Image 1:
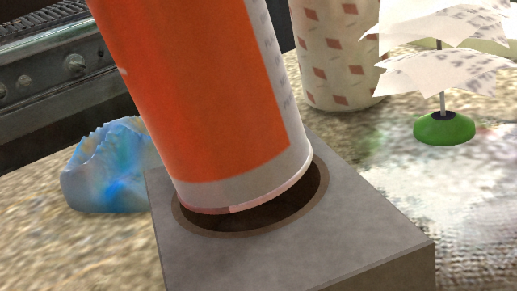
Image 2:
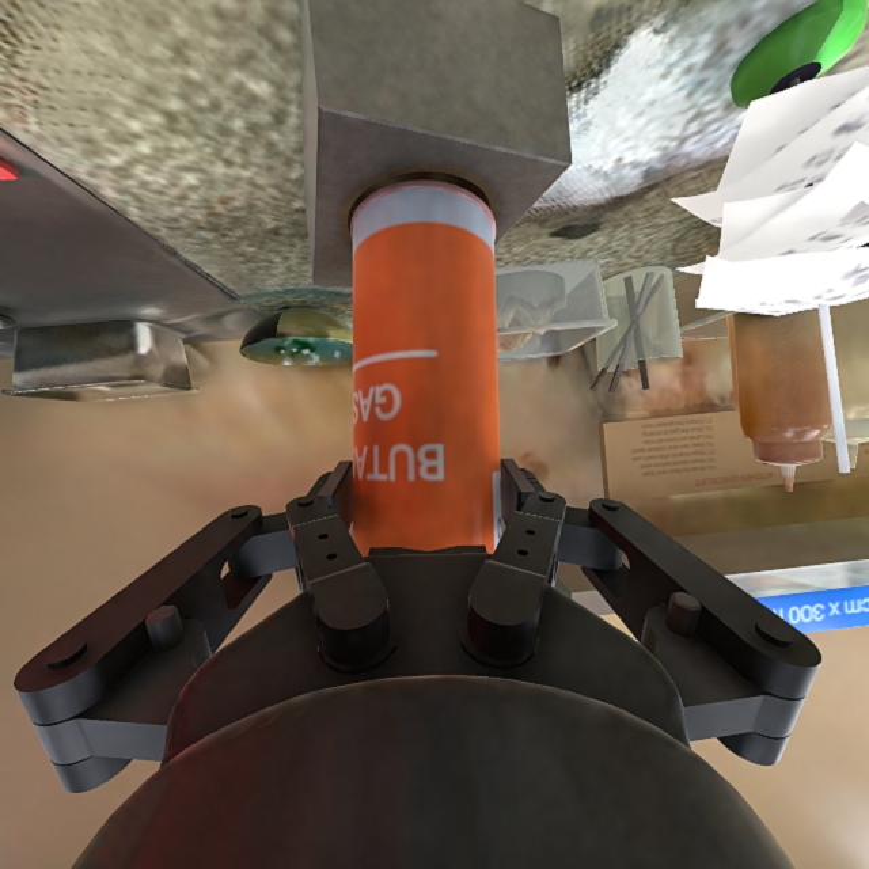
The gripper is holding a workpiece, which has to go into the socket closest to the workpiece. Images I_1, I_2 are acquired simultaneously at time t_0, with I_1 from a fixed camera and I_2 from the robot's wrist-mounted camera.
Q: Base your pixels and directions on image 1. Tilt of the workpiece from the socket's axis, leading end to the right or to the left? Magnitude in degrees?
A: right, 6°
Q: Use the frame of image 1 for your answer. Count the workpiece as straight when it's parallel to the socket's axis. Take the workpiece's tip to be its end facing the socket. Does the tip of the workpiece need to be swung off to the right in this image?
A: No.
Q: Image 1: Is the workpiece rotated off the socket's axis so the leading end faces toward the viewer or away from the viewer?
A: toward
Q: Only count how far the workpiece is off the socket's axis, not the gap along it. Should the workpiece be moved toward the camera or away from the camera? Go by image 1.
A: toward the camera
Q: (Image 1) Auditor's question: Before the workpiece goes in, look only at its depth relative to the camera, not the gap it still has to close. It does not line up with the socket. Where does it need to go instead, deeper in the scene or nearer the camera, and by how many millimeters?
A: Nearer the camera, 3.0 mm
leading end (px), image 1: (244, 170)
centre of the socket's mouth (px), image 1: (249, 184)
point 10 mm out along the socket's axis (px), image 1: (244, 166)
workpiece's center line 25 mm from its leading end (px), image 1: (226, 123)
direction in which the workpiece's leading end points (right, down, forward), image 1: [0.31, 0.84, 0.44]
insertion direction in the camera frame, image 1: [0.20, 0.86, 0.47]
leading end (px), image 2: (423, 236)
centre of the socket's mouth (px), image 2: (420, 225)
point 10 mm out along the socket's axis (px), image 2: (422, 247)
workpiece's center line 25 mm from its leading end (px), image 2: (424, 288)
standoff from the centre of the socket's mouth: 6.5 mm
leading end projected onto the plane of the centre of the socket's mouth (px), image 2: (422, 221)
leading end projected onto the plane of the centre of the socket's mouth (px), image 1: (247, 181)
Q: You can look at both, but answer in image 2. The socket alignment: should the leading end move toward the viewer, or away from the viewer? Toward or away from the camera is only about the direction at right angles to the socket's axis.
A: away
